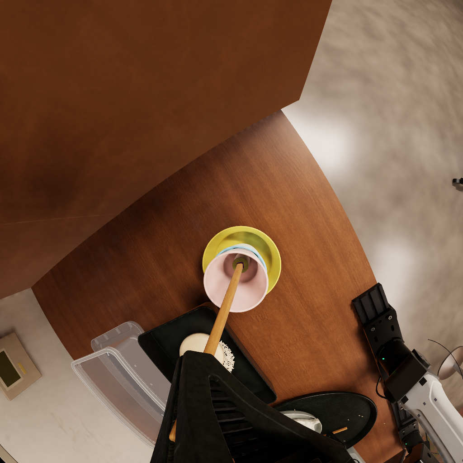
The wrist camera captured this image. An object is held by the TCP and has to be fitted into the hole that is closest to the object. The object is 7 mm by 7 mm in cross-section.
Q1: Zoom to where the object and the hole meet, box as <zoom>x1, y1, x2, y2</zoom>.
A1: <zoom>190, 200, 290, 300</zoom>
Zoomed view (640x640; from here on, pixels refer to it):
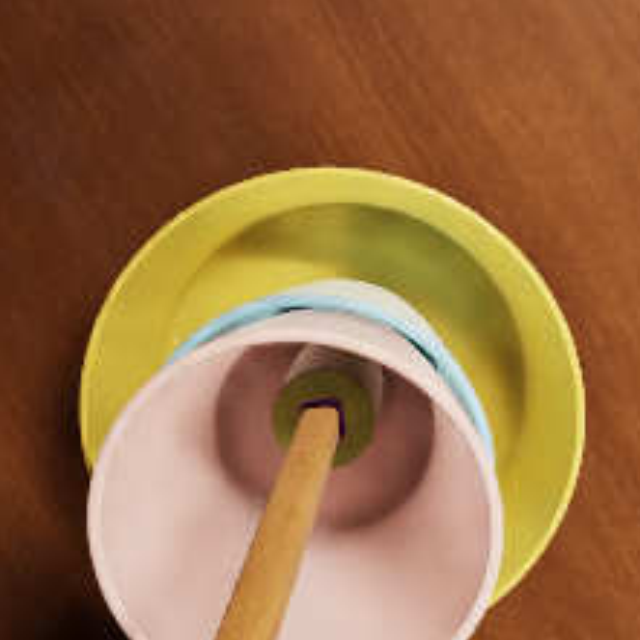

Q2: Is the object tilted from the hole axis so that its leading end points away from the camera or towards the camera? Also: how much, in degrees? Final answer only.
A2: 0°

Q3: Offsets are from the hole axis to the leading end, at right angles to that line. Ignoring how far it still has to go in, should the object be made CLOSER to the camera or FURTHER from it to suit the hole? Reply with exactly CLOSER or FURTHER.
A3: FURTHER

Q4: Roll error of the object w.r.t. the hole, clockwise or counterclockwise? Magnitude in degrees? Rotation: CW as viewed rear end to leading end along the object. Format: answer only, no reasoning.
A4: clockwise, 5°
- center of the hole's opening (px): (323, 420)
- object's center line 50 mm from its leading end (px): (294, 501)
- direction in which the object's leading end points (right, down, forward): [0.12, -0.11, 0.99]
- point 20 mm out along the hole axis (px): (314, 446)
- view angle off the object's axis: 16°
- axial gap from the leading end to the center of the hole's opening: 20 mm
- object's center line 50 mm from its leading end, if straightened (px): (293, 501)
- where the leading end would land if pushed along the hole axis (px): (329, 399)
